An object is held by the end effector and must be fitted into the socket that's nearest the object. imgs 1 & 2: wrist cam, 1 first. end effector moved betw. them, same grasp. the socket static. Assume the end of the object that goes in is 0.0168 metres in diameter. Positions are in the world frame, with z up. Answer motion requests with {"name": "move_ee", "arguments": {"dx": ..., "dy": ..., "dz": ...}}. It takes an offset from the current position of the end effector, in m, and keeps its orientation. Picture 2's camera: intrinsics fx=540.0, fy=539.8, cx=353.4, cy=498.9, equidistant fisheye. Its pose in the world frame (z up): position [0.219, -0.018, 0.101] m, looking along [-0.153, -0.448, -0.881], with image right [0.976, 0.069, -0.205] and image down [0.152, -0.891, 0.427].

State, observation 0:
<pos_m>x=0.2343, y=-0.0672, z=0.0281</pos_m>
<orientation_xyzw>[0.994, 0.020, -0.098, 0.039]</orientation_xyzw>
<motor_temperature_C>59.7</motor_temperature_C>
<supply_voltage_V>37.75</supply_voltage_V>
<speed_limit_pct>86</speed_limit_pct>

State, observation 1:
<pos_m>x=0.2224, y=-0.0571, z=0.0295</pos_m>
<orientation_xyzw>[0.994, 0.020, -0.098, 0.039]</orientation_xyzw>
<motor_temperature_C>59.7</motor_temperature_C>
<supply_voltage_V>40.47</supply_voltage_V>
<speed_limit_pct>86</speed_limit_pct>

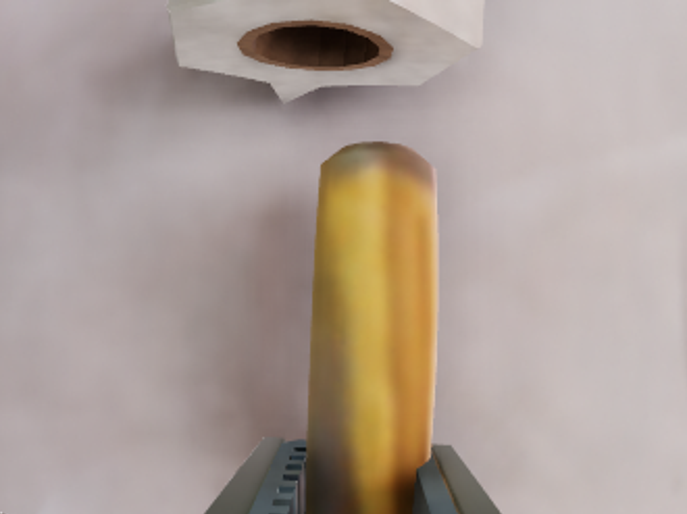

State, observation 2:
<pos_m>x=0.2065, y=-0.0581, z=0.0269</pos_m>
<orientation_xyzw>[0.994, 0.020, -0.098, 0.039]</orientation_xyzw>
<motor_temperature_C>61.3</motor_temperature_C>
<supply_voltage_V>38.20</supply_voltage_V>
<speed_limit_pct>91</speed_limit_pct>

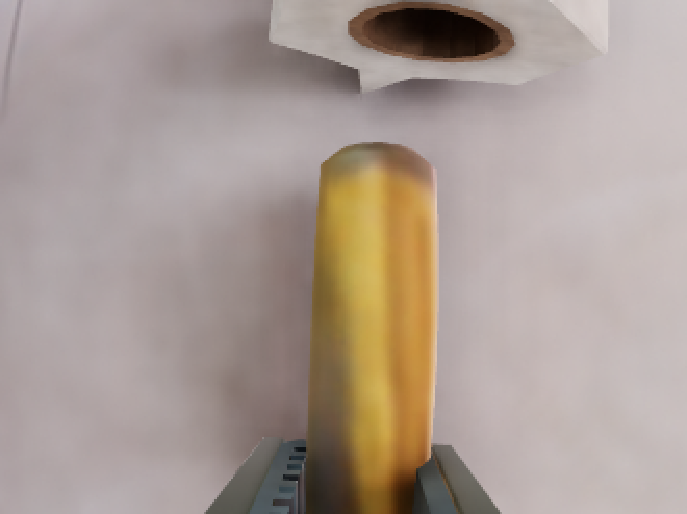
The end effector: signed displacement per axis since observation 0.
x=-0.0278, y=0.0091, z=-0.0012

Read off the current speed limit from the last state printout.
91%

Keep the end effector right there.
{"name": "move_ee", "arguments": {"dx": 0.0000, "dy": 0.0000, "dz": 0.0000}}
